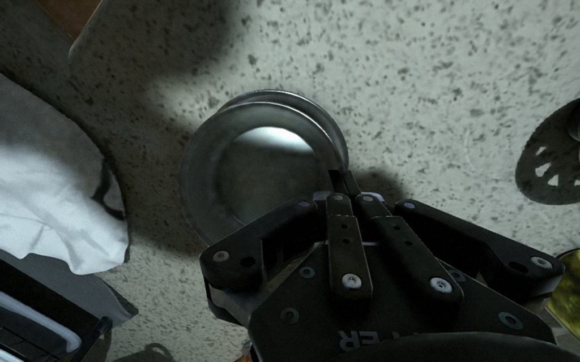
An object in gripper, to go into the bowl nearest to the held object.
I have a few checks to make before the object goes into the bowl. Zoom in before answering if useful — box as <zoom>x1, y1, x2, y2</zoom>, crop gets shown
<zoom>120, 10, 420, 310</zoom>
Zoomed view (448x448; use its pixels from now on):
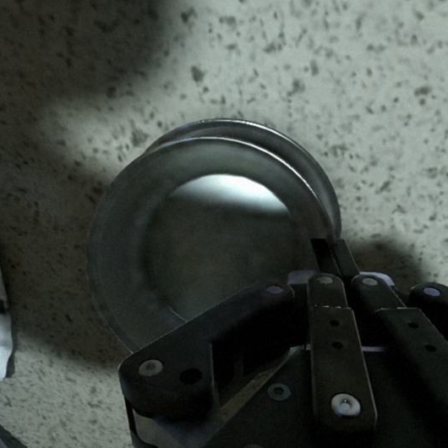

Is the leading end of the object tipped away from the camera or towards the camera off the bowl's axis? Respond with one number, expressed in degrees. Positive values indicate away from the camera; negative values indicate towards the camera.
20

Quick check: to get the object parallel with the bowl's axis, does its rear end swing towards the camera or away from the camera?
away
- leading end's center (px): x=223, y=254
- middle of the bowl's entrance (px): x=228, y=235
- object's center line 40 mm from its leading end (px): x=210, y=266
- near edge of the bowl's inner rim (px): x=263, y=132
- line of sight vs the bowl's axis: 27°
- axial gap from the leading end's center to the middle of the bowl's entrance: 23.6 mm
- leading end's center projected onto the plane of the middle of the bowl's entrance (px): x=229, y=235
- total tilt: 21°
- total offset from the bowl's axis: 0.7 mm
